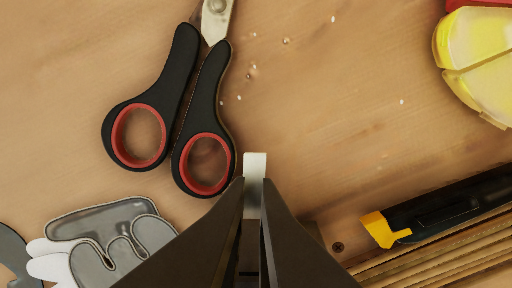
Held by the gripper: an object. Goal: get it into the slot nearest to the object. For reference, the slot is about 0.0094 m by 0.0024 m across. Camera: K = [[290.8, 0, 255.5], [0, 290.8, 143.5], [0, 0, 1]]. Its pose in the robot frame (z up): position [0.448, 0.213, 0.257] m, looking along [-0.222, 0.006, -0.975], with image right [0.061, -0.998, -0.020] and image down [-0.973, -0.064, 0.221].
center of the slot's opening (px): [250, 273]
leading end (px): [251, 218]
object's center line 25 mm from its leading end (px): [254, 164]
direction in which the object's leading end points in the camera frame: [-0.04, 0.90, 0.43]
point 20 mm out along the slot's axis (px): [249, 227]
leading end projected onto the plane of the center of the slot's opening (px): [252, 260]
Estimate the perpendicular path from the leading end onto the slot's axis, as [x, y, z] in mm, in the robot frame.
[0.0, 0.5, 8.4]
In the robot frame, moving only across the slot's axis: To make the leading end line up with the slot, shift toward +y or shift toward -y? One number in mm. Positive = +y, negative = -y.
0.5
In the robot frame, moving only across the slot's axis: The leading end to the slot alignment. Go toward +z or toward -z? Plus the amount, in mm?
+z, 8.4 mm
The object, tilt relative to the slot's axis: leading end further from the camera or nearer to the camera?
further
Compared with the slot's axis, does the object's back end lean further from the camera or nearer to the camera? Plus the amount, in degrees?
nearer, 13°
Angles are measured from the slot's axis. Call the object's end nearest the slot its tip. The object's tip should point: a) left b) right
b
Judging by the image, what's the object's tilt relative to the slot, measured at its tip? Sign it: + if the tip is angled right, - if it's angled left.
-3°
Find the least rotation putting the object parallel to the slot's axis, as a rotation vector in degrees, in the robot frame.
[-1, 13, 3]
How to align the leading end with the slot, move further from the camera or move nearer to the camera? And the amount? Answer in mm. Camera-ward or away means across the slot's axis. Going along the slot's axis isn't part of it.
nearer, 8.4 mm
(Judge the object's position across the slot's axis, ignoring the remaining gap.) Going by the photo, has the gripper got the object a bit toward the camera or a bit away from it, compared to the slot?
A bit away from the camera, 8.4 mm.
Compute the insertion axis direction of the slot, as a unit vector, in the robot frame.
[-1.00, -0.07, 0.00]
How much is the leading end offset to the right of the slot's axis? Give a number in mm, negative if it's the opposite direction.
0.9
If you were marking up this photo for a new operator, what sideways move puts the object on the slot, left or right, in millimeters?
Left, 0.9 mm
